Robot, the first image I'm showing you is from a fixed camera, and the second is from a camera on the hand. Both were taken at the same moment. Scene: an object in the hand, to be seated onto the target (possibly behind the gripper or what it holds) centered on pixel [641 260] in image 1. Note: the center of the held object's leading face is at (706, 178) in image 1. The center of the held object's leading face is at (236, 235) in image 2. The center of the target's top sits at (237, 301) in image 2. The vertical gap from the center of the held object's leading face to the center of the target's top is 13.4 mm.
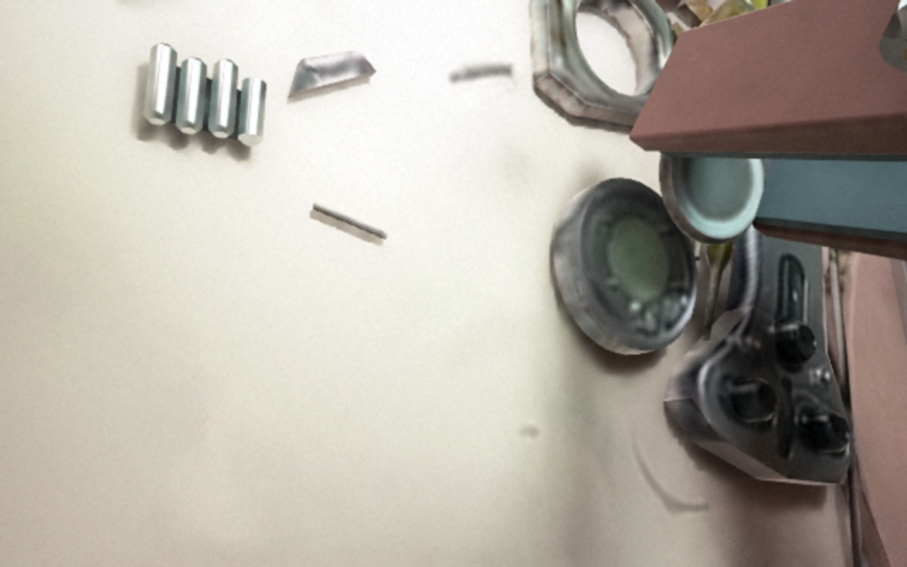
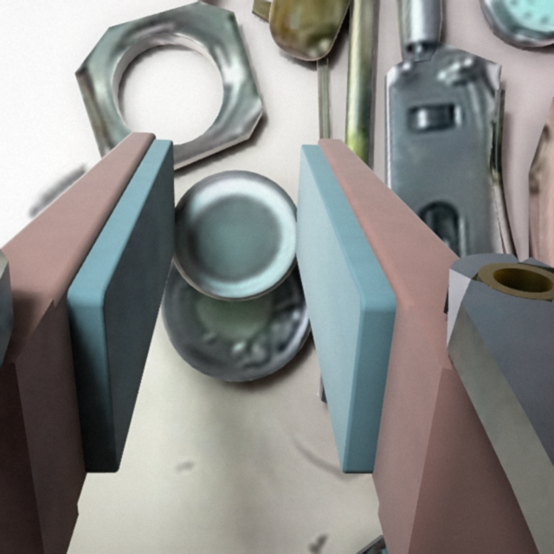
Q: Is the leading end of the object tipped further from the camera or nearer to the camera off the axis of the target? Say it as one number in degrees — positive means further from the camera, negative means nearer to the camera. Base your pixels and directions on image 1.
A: 8

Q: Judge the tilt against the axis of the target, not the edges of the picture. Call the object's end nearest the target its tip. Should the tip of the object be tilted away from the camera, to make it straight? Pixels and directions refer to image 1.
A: No

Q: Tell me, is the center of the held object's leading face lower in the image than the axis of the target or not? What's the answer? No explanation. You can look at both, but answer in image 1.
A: No

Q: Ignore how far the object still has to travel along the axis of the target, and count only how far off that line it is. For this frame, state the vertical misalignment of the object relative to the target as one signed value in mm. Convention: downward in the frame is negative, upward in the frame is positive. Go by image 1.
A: +9.9 mm

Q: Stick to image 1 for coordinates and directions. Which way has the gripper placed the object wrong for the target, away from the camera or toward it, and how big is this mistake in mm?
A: Away from the camera, 8.2 mm.

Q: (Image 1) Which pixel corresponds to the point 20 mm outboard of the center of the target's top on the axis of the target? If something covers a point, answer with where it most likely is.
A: (731, 231)

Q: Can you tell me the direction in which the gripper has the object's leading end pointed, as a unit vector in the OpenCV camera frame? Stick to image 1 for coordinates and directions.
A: [-0.47, 0.01, 0.88]

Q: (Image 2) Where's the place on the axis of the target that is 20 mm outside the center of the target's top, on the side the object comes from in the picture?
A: (237, 307)

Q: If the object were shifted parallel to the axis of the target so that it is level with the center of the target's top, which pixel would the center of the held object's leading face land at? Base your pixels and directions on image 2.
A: (236, 239)

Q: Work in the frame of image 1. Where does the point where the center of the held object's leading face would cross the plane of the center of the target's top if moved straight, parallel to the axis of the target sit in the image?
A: (649, 201)

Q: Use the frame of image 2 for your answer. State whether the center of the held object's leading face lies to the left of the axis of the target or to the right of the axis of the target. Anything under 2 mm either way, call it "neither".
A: neither

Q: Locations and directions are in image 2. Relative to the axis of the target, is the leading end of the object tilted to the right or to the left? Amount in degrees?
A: 0 deg
